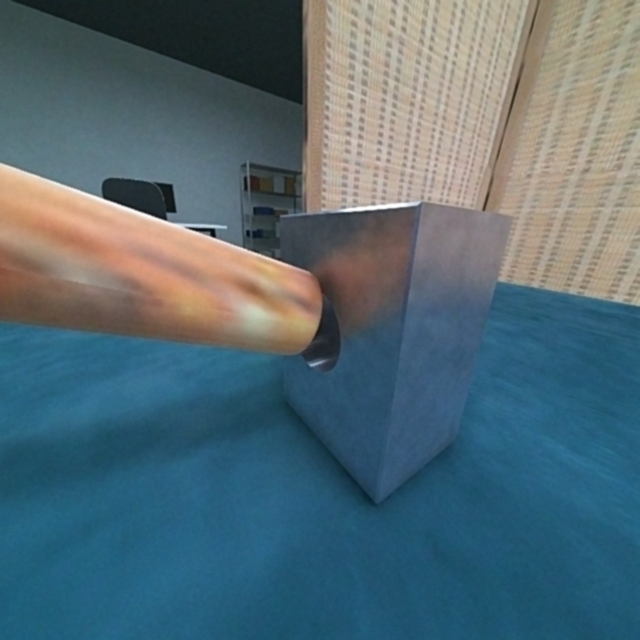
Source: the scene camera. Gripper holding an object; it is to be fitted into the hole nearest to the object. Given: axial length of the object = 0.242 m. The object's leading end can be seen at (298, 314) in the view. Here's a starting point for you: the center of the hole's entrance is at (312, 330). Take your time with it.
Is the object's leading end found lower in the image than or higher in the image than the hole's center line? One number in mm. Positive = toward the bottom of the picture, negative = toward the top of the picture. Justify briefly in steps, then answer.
Leading end at (298, 314), hole at (312, 330)
Gap along the axis ≈ 4.3 mm
Pushed straight in, it lands at (310, 311)
Its miss has a component of 18.6 px toward the top of the picture
Scale that way ≈ 3.14 px/mm
Offset = 18.6 / 3.14 = 5.9 mm
=> -5.9
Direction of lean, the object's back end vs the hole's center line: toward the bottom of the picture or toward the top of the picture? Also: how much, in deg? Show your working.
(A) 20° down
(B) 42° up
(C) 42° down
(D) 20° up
Leading end at (298, 314)
50 mm back along its center line: (75, 262)
If it were straight, that would be at (77, 353)
The difference has a component of 87.0 px toward the top of the picture
At about 5.19 px/mm, that's 87.0 / 5.19 = 16.8 mm
Its back end leans asin(16.8 / 50) = 20° that way, so its leading end points toward the bottom of the picture
=> D
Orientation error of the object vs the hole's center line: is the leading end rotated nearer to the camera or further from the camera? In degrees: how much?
Further, 5°
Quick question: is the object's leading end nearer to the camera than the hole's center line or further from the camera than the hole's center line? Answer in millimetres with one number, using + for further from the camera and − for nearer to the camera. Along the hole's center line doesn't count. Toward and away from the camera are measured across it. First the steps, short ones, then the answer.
Leading end at (298, 314), hole at (312, 330)
Gap along the axis ≈ 4.3 mm
Pushed straight in, it lands at (310, 311)
Its miss has a component of 1.2 px nearer to the camera
Scale that way ≈ 1.63 px/mm
Offset = 1.2 / 1.63 = 0.7 mm
=> -0.7
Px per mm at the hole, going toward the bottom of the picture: 3.1
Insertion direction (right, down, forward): [0.82, -0.17, 0.55]
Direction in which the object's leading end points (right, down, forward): [0.79, 0.18, 0.58]
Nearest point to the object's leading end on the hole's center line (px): (301, 333)
